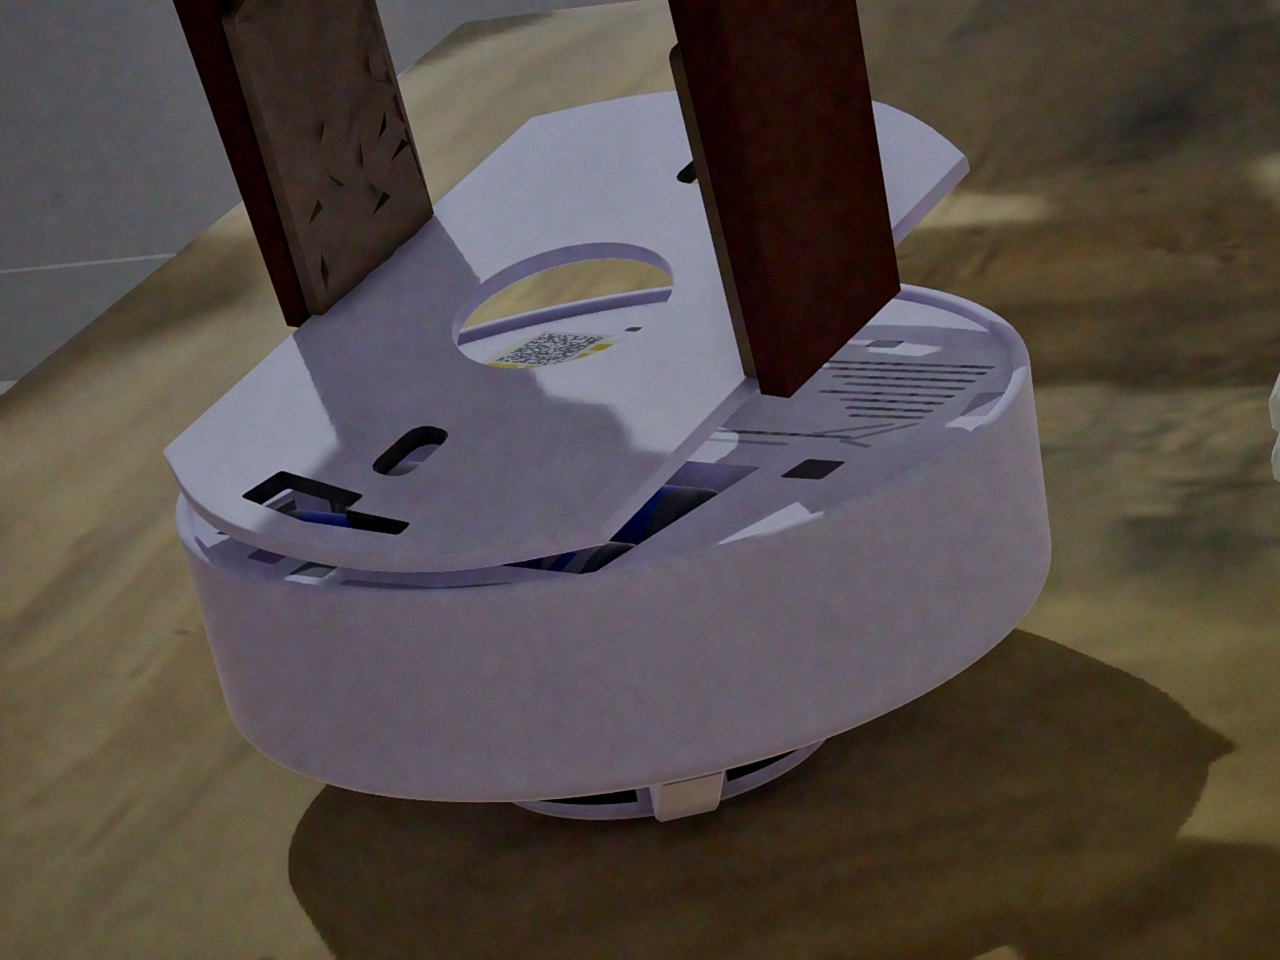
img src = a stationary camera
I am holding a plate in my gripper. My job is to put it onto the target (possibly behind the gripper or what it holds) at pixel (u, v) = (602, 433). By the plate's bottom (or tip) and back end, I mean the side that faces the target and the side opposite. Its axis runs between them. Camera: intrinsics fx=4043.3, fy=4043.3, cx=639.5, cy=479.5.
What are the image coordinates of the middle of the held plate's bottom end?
(572, 319)
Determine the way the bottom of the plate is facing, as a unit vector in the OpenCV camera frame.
[0.24, 0.81, 0.53]
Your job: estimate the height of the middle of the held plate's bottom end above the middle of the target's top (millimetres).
13.9 mm
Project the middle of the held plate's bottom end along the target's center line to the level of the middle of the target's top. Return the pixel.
(595, 436)
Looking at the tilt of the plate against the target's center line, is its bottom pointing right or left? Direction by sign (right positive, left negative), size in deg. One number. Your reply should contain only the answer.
5
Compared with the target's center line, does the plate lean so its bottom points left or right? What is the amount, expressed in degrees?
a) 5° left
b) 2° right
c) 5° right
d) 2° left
c
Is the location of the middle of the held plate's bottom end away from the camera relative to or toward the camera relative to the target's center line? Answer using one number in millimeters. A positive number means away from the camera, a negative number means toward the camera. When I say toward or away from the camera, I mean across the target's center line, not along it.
-0.3
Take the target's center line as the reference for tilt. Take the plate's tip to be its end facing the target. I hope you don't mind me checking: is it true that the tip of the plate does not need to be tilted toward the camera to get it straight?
No
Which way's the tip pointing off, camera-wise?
Away from the camera.
